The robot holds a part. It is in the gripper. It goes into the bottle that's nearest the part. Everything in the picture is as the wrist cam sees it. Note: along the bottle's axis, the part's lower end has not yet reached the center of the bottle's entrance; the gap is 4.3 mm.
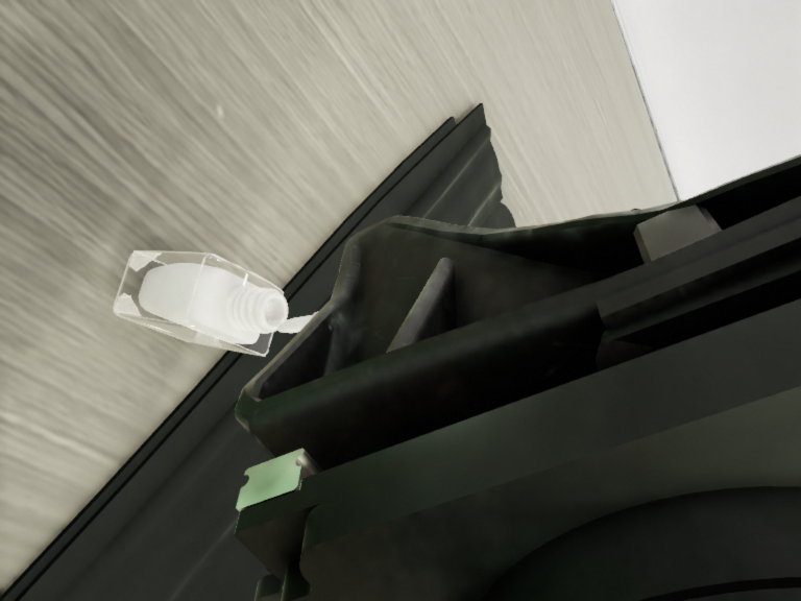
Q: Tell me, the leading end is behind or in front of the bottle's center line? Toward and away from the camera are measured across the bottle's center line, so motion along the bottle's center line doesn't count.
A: In front
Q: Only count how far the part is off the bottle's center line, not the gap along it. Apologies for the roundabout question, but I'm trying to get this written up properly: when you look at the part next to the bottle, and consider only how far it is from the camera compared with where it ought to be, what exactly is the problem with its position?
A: It's too close to the camera
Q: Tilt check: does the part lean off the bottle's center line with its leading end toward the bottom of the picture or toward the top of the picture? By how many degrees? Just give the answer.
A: 15° down
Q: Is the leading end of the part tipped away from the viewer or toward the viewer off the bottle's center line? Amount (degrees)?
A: 1° toward
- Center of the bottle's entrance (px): [275, 311]
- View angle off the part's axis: 50°
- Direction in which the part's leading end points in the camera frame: [-0.84, 0.18, 0.52]
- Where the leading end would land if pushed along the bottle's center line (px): [267, 326]
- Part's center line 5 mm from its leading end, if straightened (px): [295, 330]
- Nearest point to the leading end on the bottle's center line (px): [287, 313]
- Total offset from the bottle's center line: 4 mm
